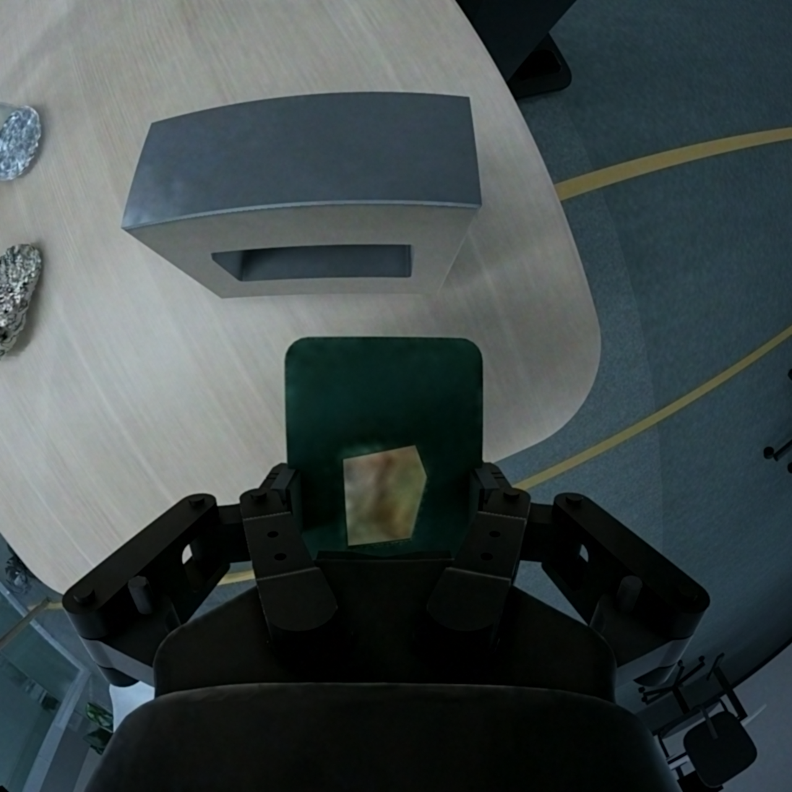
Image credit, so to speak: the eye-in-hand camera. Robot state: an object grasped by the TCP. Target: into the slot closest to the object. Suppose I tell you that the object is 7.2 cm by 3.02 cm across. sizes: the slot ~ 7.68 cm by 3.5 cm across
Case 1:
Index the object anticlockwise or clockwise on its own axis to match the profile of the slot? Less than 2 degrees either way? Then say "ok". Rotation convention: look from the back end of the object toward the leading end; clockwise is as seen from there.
ok
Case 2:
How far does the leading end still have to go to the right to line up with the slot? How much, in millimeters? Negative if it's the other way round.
-27
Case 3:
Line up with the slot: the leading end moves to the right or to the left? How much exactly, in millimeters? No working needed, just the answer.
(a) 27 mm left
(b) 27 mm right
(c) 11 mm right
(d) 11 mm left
a
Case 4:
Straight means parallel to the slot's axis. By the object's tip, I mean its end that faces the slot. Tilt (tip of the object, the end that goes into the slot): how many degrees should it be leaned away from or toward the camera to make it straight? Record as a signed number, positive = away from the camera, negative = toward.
1.9°
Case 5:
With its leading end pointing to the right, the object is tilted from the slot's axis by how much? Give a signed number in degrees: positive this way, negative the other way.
-0.7
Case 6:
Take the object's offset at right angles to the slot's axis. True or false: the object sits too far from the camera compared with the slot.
True
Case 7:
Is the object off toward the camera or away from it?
away
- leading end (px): (382, 338)
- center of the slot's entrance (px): (314, 263)
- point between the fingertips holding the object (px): (385, 476)
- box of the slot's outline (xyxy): [205, 244, 417, 282]
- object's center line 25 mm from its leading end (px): (383, 405)
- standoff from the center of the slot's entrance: 29 mm
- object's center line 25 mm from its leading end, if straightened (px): (382, 405)
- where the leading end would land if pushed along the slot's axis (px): (383, 266)
